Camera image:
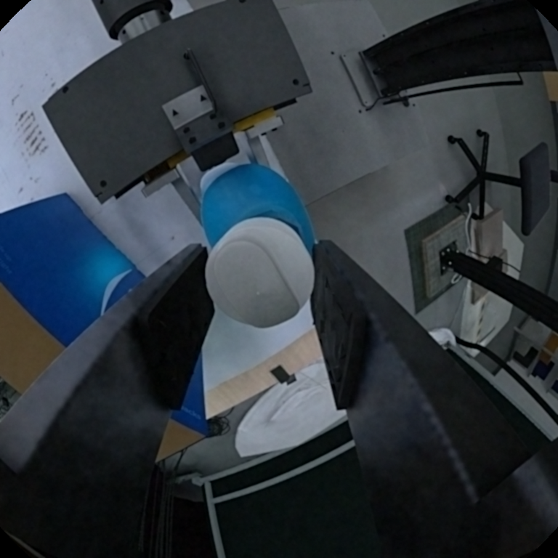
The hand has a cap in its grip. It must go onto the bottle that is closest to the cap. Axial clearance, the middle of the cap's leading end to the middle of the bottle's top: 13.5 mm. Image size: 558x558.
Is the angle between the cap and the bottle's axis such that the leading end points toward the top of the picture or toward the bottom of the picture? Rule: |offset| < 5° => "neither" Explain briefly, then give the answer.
Leading end at (261, 262)
20 mm back along its center line: (258, 286)
If it were straight, that would be at (277, 286)
The difference has a component of 1.6 px toward the top of the picture
At about 3.25 px/mm, that's 1.6 / 3.25 = 0.5 mm
Its tail end leans asin(0.5 / 20) = 1° that way, so its leading end points toward the bottom of the picture
Answer: neither
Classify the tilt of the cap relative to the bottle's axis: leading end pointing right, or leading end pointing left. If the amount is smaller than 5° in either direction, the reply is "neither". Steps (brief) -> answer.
Leading end at (261, 262)
20 mm back along its center line: (258, 286)
If it were straight, that would be at (277, 286)
The difference has a component of 18.0 px left
At about 3.53 px/mm, that's 18.0 / 3.53 = 5.1 mm
Its tail end leans asin(5.1 / 20) = 15° that way, so its leading end points right
Answer: right
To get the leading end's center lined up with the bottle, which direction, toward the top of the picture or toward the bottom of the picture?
up
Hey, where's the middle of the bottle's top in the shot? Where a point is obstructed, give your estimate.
(276, 246)
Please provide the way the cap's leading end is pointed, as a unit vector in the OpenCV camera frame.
[-0.02, -0.39, 0.92]
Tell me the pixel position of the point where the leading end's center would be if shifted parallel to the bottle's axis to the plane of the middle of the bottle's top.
(254, 251)
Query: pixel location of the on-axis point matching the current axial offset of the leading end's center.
(286, 257)
